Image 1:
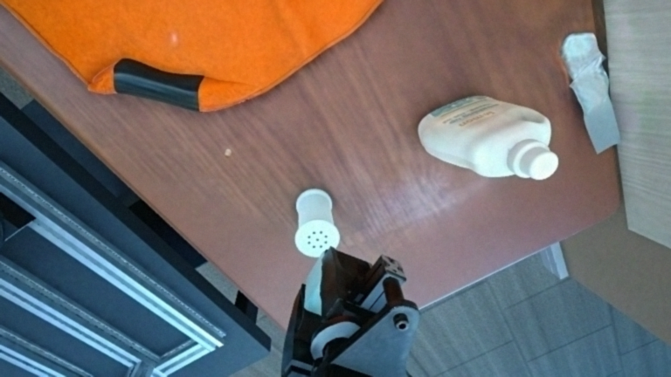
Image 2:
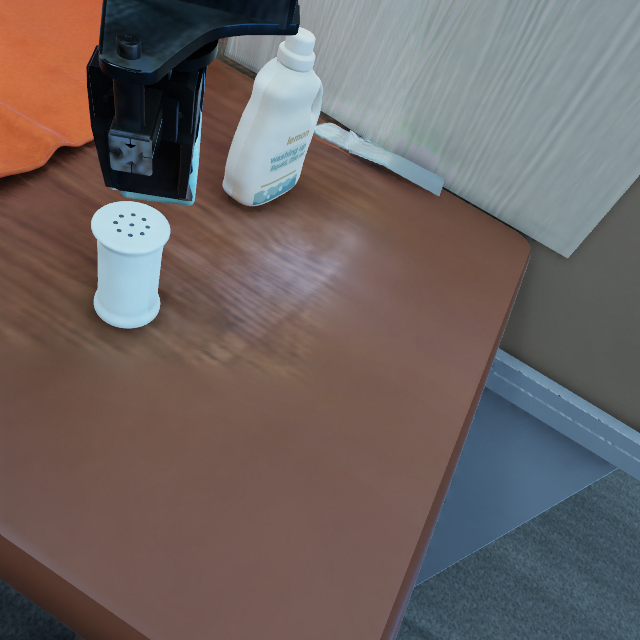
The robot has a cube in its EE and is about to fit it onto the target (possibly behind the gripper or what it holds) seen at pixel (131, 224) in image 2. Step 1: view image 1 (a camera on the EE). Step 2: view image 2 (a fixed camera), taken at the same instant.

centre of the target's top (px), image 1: (317, 239)
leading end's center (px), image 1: (332, 271)
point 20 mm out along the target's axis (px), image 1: (319, 259)
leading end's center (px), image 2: (161, 181)
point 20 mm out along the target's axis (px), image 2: (133, 184)
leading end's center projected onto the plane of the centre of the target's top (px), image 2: (156, 232)
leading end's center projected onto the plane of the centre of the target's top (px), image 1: (329, 246)
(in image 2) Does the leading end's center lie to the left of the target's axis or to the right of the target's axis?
right
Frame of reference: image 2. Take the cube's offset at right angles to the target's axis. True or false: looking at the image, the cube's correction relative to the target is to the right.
False
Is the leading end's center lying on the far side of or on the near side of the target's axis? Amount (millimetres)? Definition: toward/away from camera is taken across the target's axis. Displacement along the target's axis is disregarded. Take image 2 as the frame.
2.4 mm to the near side
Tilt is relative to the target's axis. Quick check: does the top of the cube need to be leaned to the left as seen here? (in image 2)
No.
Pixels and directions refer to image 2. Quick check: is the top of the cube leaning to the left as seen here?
Yes.
